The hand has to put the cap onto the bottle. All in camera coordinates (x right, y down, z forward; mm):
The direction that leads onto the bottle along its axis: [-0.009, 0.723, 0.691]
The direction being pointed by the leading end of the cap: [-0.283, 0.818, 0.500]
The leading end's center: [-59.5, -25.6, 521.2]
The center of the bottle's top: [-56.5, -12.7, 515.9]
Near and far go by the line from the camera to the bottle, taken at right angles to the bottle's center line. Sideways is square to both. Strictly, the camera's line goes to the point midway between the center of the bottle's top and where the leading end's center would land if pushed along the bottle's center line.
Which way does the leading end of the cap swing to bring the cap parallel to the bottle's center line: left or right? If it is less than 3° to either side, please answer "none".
right
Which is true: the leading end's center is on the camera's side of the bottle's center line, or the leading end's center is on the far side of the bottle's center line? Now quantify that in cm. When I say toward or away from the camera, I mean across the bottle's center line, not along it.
1.30 cm to the far side
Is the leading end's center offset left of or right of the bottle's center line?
left
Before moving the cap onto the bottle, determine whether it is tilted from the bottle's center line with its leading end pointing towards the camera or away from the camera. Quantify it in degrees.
10° towards
